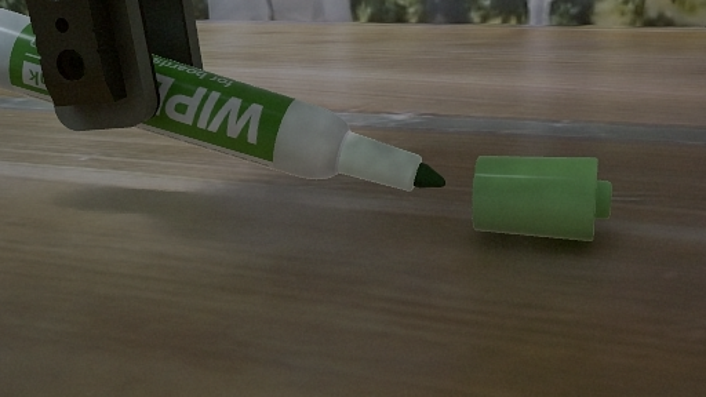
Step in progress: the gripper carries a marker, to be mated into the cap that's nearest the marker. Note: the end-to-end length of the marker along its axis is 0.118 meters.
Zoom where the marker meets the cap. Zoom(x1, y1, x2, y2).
zoom(310, 70, 550, 310)
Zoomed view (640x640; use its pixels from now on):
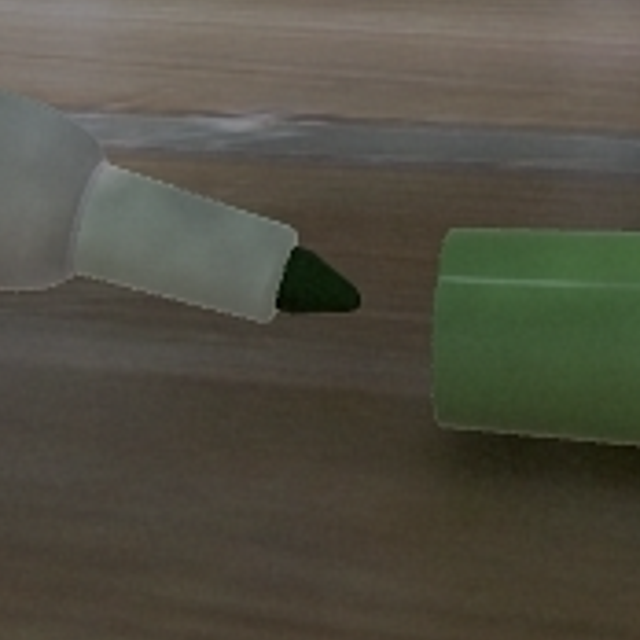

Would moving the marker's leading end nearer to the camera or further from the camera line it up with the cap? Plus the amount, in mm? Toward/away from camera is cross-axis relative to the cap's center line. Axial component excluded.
Can't tell exactly from this view: probably between 7 mm nearer and 3 mm further. I'd look again from closer, or from another side.

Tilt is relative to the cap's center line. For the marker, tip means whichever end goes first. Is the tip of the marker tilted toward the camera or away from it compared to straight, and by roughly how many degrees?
Away from the camera, 4°

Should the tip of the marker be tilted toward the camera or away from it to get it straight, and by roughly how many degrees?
Toward the camera, 4°

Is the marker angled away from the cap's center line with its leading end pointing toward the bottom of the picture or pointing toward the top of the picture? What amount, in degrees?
14° down

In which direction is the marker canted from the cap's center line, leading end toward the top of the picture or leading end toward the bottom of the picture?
Down

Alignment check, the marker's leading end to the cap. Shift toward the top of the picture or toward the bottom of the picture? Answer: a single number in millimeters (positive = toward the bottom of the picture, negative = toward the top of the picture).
2
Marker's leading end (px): [362, 302]
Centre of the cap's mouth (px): [445, 327]
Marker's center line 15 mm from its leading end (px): [183, 248]
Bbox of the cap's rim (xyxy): [433, 243, 456, 412]
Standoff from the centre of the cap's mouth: 7 mm
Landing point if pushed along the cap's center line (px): [445, 306]
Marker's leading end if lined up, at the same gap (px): [362, 323]
